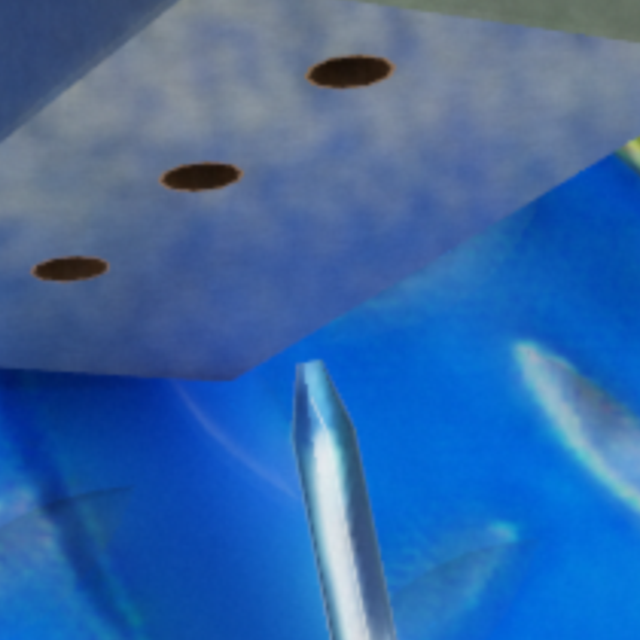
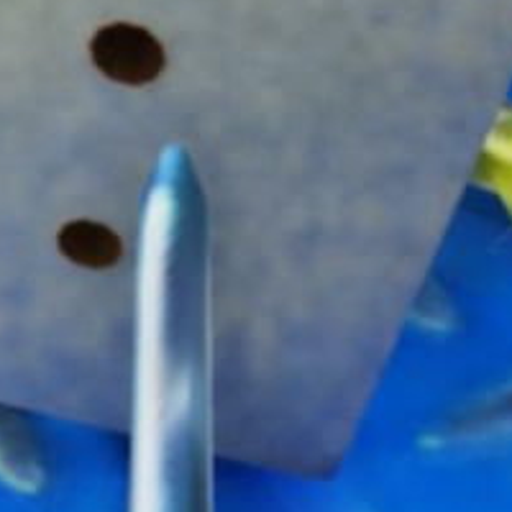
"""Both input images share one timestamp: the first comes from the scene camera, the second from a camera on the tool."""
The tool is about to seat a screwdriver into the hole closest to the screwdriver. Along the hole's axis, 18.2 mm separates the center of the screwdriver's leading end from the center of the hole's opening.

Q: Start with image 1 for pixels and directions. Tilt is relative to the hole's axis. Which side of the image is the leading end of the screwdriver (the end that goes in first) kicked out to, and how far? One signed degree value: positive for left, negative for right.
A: 3.8°
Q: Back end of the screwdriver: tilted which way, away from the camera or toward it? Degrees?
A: Away from the camera, 11.5°
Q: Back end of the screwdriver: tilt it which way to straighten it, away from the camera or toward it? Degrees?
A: Toward the camera, 11.5°
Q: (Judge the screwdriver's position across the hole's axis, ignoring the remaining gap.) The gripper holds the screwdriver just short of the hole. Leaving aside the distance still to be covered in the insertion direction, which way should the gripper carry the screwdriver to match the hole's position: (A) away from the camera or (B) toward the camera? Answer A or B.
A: B
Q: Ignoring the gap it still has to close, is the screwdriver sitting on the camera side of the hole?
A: No
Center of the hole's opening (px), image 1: x=201, y=177
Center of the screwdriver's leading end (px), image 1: x=309, y=362
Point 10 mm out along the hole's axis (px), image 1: x=214, y=281
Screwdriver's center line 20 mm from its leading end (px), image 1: x=353, y=583
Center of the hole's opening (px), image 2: x=127, y=54
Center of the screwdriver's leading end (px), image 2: x=174, y=153
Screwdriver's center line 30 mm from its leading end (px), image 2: x=173, y=439
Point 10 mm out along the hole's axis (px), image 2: x=109, y=112
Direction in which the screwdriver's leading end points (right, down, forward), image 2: [0.00, -0.83, 0.55]
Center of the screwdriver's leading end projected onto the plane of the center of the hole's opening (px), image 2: x=201, y=42
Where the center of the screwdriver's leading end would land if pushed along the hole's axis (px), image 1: x=283, y=170
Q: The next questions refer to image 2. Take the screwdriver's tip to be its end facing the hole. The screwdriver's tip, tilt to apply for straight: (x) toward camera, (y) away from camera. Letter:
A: y
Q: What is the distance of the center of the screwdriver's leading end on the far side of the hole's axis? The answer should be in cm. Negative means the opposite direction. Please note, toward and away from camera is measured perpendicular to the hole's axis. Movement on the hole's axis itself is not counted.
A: -0.36
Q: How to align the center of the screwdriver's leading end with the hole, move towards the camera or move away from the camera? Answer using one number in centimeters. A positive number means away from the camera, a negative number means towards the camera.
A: 0.36
